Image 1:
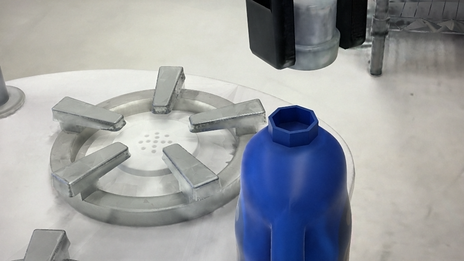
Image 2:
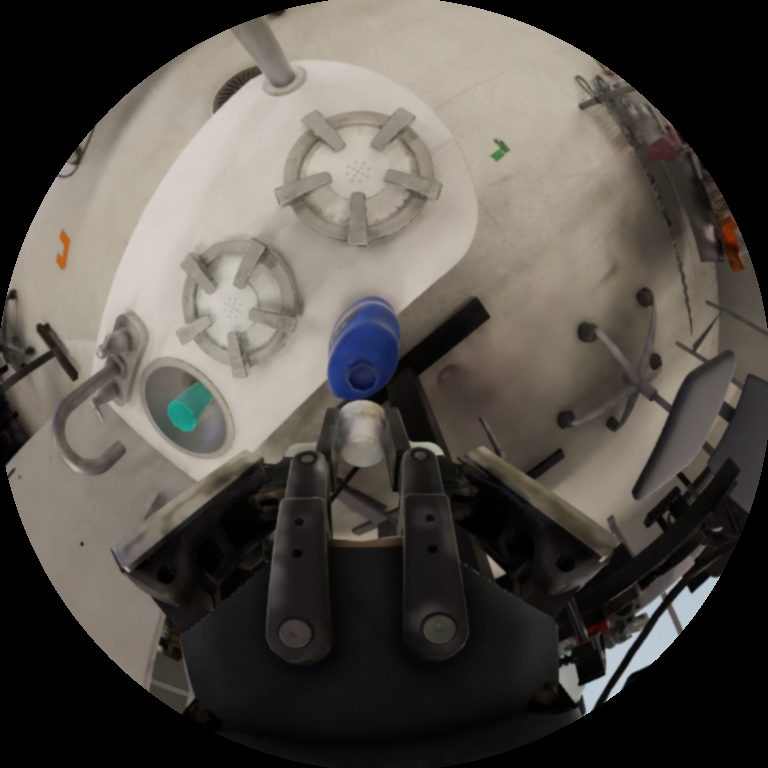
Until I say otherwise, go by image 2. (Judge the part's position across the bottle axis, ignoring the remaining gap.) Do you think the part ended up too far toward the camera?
No
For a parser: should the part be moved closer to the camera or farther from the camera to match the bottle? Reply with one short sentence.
It should be moved closer to the camera.
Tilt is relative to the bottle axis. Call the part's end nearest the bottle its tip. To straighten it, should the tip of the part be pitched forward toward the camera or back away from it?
The tip should be pitched back away from the camera.
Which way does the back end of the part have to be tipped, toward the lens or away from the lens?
Toward the lens
